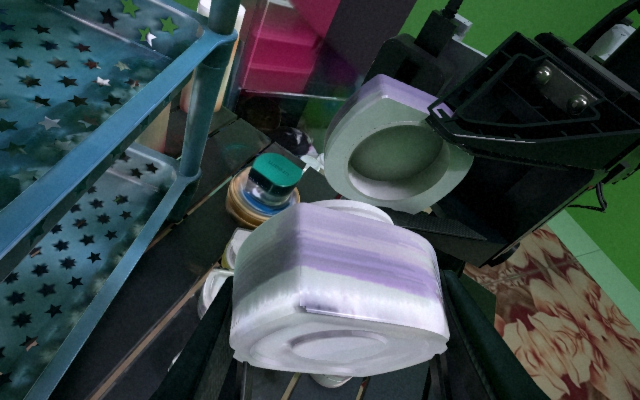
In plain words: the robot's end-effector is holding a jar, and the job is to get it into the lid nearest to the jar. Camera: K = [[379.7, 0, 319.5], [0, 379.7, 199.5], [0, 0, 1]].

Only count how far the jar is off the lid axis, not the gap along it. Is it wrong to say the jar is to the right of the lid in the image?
Yes
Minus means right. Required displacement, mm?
-24 mm
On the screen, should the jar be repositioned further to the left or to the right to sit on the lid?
It should be repositioned further to the right.
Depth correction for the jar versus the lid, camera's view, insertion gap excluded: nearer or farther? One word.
farther
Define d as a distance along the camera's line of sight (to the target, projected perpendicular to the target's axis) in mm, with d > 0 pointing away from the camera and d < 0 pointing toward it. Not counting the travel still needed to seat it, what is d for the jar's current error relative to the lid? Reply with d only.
-12
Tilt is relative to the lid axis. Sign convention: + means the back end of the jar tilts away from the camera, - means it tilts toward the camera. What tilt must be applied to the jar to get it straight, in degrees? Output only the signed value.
-6
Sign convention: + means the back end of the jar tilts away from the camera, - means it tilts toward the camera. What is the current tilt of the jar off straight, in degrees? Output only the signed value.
+6
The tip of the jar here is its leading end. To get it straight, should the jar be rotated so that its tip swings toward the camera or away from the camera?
Away from the camera
